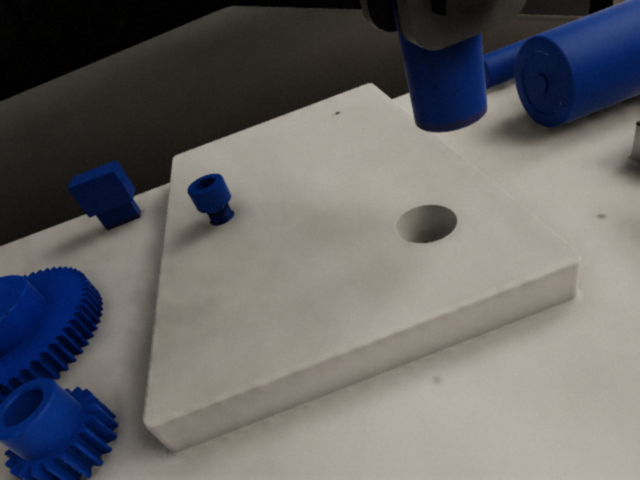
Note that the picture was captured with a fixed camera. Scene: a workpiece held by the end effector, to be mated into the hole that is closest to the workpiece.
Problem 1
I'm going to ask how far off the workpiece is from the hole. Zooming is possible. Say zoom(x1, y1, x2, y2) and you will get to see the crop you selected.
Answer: zoom(260, 0, 580, 320)
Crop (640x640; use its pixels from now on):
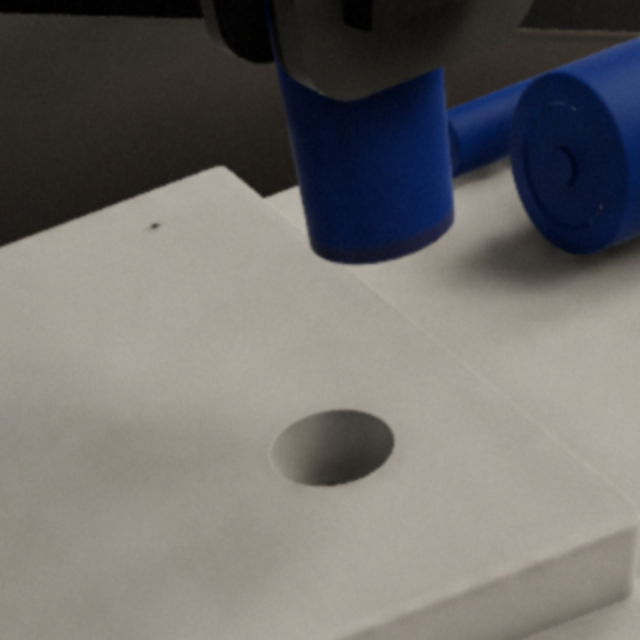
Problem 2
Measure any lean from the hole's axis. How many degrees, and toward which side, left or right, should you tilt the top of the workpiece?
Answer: 1.7 degrees, right
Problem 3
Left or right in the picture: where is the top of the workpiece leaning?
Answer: Left
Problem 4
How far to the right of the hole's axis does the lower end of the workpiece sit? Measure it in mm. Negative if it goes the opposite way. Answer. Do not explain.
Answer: 9.6
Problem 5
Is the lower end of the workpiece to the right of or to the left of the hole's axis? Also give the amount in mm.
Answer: 9.6 mm right
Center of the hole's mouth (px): (330, 445)
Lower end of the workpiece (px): (380, 232)
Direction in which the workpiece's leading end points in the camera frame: [0.30, 0.75, 0.58]
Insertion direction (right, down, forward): [0.28, 0.75, 0.60]
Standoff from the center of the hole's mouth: 30.1 mm
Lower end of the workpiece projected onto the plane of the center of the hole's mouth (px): (402, 435)
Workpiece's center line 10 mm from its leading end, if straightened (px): (372, 147)
